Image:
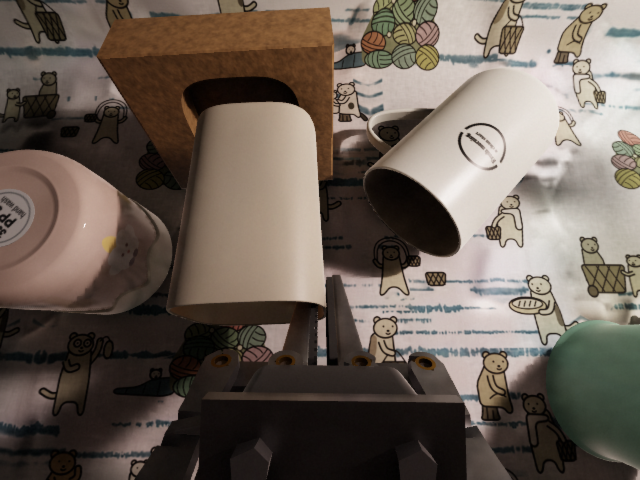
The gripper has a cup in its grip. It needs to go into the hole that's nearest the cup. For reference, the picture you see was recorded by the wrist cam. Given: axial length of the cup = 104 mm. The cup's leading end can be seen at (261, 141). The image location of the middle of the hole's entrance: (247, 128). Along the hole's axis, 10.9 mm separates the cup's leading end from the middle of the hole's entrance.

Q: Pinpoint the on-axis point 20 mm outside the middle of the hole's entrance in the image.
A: (245, 152)

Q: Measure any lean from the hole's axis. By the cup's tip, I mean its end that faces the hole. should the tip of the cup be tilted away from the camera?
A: yes

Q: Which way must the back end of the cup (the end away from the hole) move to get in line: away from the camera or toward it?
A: Toward it

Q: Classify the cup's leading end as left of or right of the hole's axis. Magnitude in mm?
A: 9 mm right

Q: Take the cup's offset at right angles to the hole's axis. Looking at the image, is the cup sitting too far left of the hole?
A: No

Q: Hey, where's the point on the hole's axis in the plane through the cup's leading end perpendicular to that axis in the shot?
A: (246, 141)

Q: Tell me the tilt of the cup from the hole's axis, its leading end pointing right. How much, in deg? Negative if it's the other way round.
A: -1

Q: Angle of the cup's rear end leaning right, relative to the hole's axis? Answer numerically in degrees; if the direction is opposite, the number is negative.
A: 1

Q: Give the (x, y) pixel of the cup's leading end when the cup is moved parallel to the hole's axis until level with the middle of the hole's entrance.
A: (262, 129)
